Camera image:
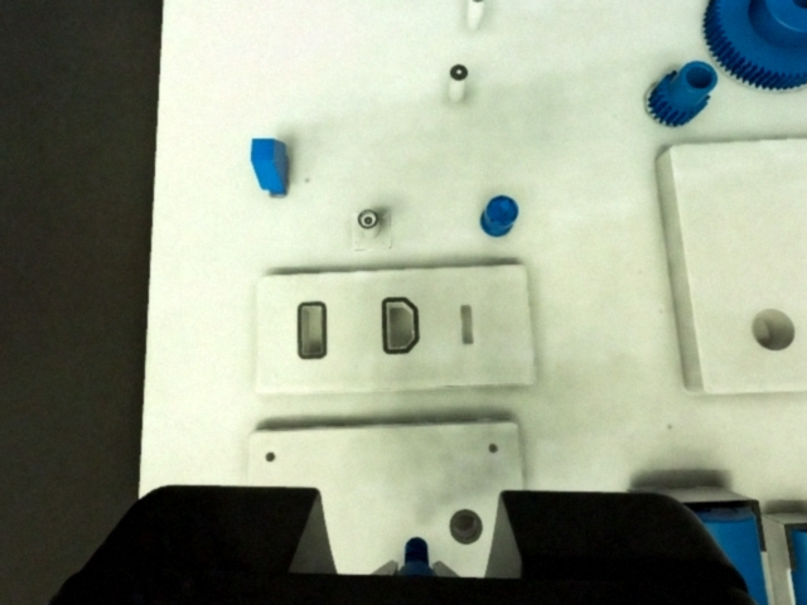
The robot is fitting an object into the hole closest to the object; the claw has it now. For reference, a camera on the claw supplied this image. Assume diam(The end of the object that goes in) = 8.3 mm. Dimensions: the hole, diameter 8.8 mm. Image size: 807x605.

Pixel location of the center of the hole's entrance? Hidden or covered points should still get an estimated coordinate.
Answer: (466, 526)

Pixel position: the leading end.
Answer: (416, 547)

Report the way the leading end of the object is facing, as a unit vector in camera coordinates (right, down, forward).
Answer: [0.04, 0.02, 1.00]

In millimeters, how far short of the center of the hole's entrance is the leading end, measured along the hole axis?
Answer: 13.9 mm

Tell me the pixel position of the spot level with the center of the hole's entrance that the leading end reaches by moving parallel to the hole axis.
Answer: (416, 534)

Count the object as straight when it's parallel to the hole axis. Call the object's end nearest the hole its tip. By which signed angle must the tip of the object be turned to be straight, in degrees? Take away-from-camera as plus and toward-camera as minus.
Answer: +7.7°
